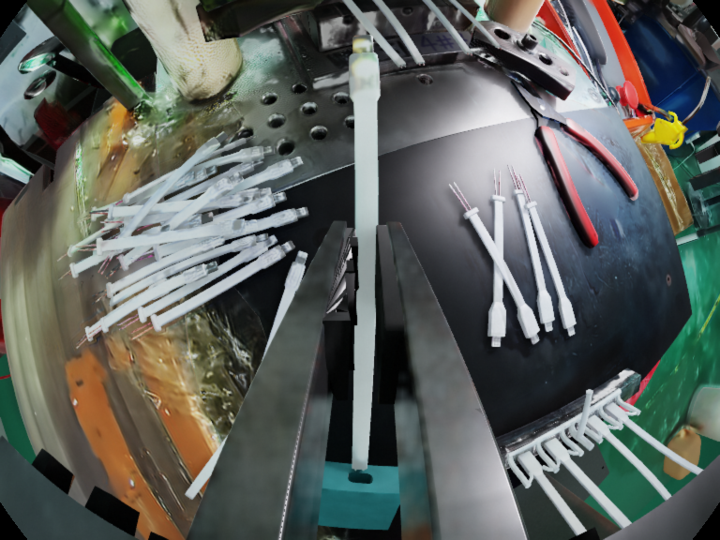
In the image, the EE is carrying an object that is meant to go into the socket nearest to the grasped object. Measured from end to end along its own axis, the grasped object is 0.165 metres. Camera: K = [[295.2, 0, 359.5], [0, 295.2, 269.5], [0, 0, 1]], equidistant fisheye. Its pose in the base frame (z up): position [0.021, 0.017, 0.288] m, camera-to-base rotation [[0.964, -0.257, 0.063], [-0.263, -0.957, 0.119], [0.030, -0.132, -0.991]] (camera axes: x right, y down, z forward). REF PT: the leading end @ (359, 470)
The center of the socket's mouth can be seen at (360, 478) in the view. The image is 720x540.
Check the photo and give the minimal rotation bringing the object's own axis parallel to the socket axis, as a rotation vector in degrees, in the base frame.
[2, 2, -6]
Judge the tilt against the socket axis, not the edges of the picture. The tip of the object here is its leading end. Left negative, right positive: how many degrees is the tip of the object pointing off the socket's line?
7°
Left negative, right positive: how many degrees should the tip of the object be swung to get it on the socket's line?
-7°
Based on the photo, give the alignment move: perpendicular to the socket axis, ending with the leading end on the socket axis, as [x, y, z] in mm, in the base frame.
[0.0, -1.5, 3.6]
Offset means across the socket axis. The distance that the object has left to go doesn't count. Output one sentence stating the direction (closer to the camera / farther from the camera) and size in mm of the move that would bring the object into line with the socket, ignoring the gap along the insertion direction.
Move it 3.8 mm closer to the camera.
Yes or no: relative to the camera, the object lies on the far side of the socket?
Yes
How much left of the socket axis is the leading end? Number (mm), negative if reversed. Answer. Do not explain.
+1.1
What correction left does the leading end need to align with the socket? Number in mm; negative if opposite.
-1.1
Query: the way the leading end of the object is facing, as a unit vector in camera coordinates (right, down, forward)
[0.00, 0.97, 0.23]
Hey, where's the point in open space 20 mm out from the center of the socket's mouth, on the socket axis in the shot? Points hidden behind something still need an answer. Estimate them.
(366, 450)
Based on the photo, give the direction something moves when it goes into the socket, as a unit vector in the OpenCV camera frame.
[-0.12, 0.96, 0.24]
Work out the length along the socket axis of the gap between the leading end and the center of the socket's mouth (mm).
0.7 mm
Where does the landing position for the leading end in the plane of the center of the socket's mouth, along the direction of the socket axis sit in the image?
(359, 471)
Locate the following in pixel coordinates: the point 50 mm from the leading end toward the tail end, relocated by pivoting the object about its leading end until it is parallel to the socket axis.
(376, 385)
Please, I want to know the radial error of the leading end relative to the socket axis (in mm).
3.9 mm
